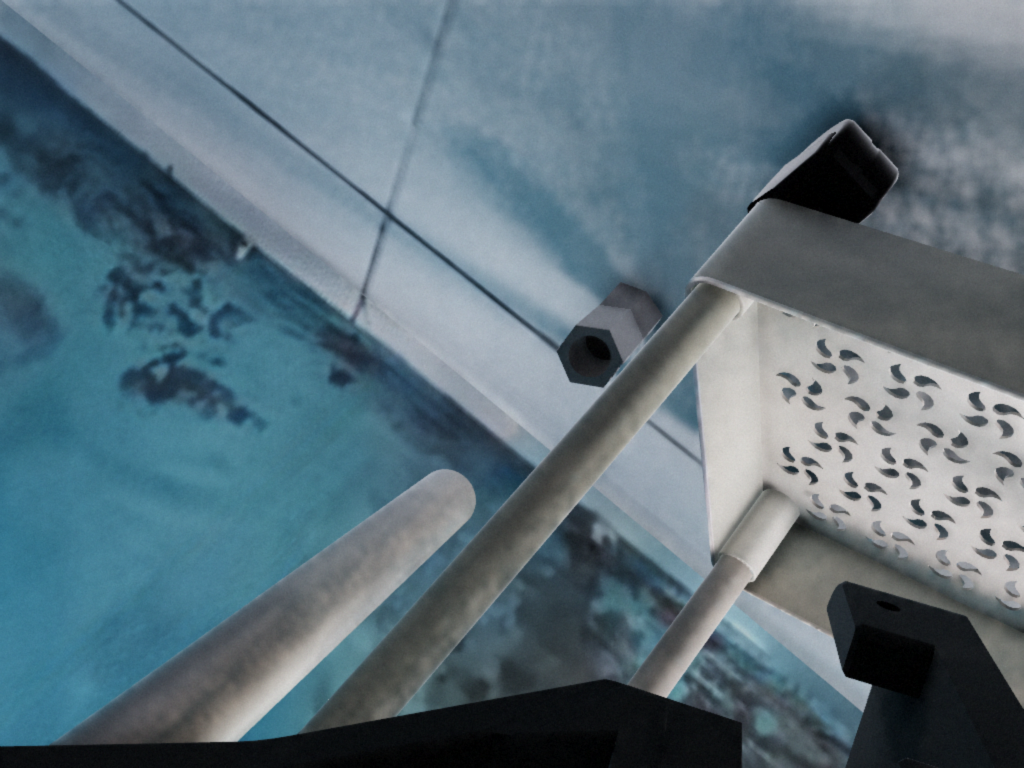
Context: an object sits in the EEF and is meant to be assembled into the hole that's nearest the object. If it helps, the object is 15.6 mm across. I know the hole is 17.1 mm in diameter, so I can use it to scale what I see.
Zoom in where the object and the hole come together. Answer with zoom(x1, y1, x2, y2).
zoom(240, 230, 660, 650)
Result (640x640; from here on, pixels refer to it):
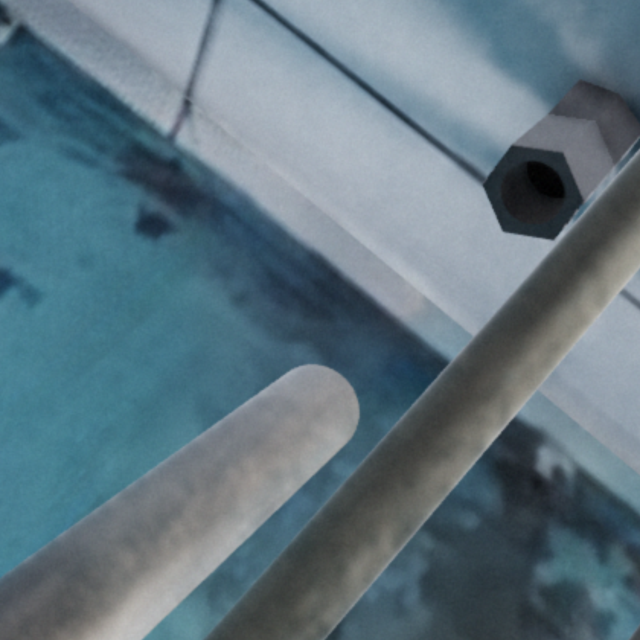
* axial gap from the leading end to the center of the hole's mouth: 168 mm
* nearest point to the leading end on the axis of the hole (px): [316, 410]
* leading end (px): [315, 409]
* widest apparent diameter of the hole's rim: 65 px
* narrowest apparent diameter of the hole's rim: 62 px
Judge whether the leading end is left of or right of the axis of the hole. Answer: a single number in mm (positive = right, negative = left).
0
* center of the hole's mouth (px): [532, 192]
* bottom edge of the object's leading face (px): [314, 453]
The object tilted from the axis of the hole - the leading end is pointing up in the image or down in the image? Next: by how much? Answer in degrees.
7° down
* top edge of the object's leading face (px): [316, 363]
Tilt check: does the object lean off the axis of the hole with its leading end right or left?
left
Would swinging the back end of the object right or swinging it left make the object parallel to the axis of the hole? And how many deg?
3° left
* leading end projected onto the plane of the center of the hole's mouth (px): [531, 192]
